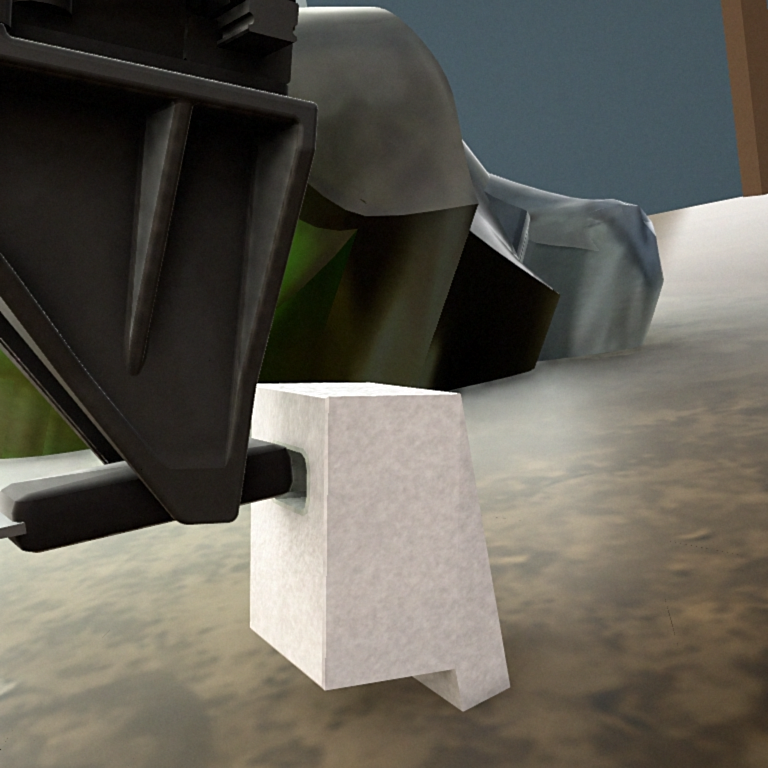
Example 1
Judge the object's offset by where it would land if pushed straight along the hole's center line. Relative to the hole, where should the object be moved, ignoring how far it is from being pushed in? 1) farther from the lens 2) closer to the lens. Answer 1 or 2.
2
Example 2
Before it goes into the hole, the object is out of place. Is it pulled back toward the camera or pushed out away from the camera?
Pushed out
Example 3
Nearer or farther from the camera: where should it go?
nearer
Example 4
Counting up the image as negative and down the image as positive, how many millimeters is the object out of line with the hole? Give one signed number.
-3.1 mm
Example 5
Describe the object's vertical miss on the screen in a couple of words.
Too far up
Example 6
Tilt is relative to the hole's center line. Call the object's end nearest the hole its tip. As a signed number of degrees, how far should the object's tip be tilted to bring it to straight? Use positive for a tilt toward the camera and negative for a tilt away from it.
+4.3°
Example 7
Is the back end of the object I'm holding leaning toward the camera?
Yes.
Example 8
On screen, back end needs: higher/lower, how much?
Higher, 8.4°
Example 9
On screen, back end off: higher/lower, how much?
Lower, 8.4°
